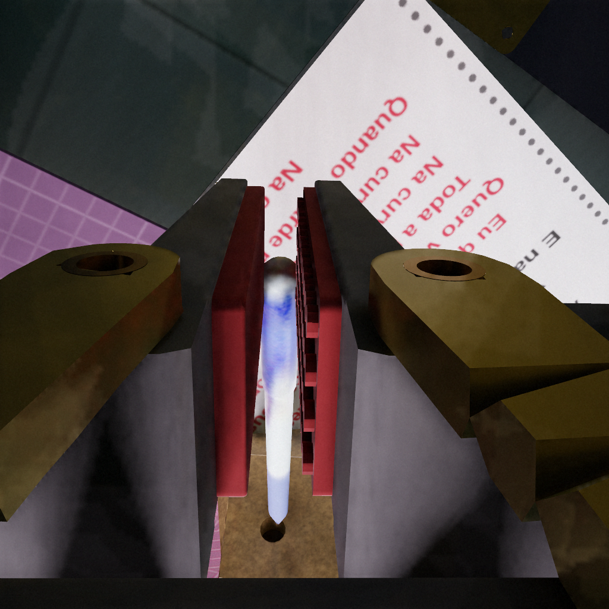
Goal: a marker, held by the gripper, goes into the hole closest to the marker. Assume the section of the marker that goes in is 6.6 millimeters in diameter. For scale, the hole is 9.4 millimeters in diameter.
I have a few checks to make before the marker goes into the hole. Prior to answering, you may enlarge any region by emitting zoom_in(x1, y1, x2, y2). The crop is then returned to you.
zoom_in(220, 470, 320, 570)
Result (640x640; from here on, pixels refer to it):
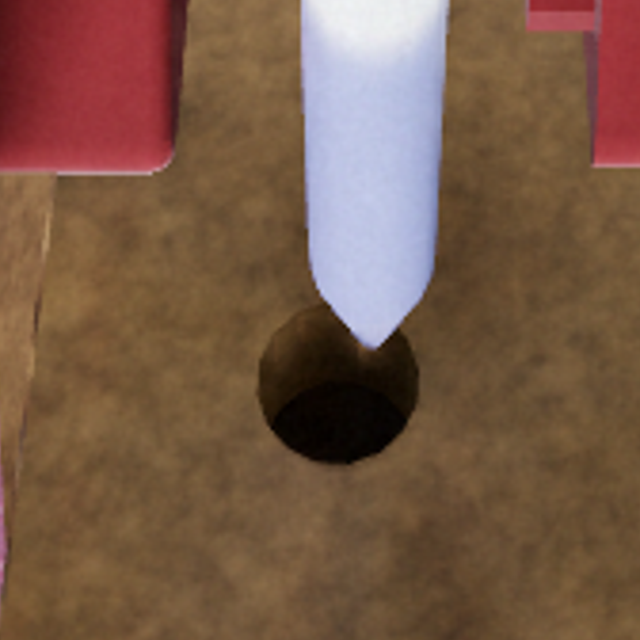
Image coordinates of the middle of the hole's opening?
[338, 381]
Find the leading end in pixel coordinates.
[371, 334]
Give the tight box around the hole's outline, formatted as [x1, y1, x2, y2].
[256, 301, 419, 464]
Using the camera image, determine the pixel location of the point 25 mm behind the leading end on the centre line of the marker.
[373, 195]
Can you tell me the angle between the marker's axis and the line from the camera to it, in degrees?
16.2
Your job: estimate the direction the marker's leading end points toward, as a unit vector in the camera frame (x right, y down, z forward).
[-0.04, 0.58, 0.81]
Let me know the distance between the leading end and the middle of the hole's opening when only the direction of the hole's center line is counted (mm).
2.6
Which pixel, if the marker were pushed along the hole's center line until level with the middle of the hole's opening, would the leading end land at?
[371, 349]
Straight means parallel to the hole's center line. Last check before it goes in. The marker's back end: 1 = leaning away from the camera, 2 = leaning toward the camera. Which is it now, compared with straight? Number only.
2
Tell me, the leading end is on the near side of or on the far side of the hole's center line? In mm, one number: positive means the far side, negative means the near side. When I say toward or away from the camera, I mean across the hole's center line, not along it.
1.8
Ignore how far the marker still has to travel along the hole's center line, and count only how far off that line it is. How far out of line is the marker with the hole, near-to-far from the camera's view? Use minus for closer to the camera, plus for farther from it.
+1.8 mm
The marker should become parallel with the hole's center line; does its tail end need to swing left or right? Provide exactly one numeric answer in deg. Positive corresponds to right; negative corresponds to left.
0.0
